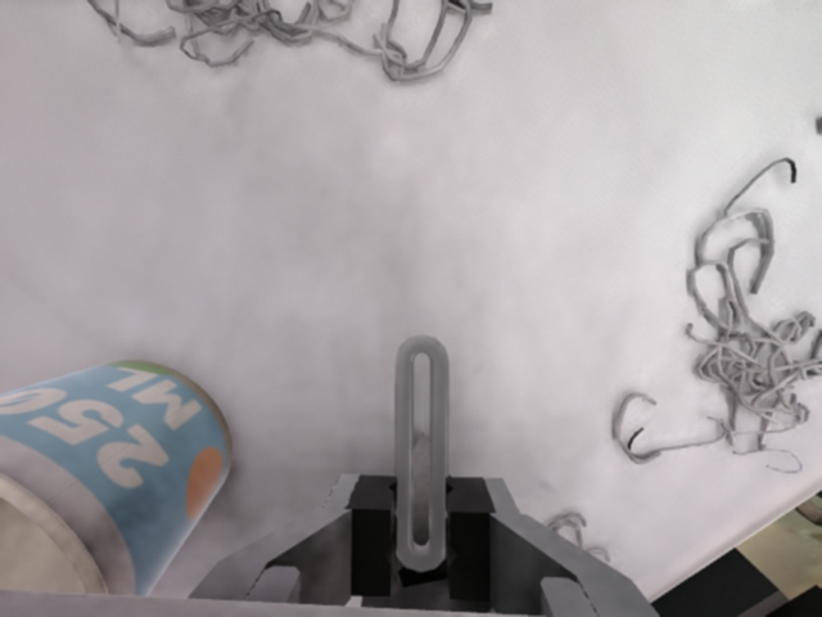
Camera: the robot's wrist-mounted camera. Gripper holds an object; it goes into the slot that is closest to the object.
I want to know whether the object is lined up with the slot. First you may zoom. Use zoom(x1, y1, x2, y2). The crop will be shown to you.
zoom(180, 287, 510, 617)
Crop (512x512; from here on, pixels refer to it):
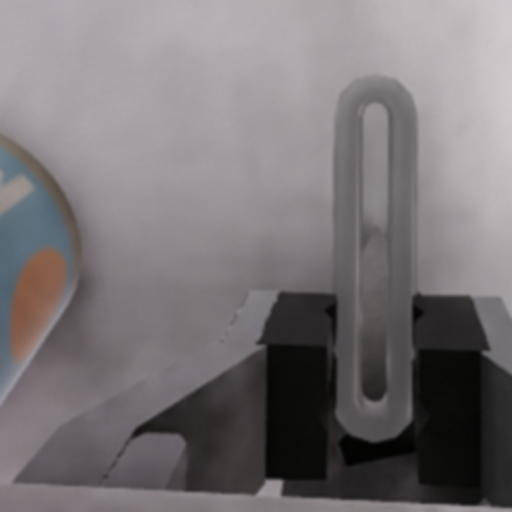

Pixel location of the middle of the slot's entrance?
(381, 442)

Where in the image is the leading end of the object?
(374, 437)

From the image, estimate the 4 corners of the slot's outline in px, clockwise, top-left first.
(338, 436), (424, 417), (428, 449), (336, 468)

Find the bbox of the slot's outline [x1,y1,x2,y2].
[336, 417, 428, 468]

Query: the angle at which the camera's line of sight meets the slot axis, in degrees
40 deg

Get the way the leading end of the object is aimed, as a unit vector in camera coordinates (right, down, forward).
[-0.01, 1.00, -0.05]

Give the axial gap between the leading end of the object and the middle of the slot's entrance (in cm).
0.32 cm

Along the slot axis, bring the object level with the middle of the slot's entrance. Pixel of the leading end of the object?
(379, 452)

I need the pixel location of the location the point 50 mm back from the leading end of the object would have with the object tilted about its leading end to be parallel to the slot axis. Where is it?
(280, 168)

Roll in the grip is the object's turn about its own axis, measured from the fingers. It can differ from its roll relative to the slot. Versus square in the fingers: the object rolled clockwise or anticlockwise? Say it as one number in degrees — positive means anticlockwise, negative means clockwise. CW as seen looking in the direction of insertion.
1

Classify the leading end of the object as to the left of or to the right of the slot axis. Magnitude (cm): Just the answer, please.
left, 0.09 cm

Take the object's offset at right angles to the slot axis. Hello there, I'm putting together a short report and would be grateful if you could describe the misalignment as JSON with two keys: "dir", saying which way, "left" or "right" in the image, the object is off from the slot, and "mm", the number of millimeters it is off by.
{"dir": "left", "mm": 0.9}

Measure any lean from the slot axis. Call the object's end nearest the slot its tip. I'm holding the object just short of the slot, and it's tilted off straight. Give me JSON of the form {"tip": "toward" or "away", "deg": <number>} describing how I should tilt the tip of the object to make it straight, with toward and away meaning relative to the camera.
{"tip": "away", "deg": 9}

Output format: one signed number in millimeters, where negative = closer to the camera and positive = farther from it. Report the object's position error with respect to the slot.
-1.3

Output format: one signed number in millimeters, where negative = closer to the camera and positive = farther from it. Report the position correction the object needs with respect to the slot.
1.3

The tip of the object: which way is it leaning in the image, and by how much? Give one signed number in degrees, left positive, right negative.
19°
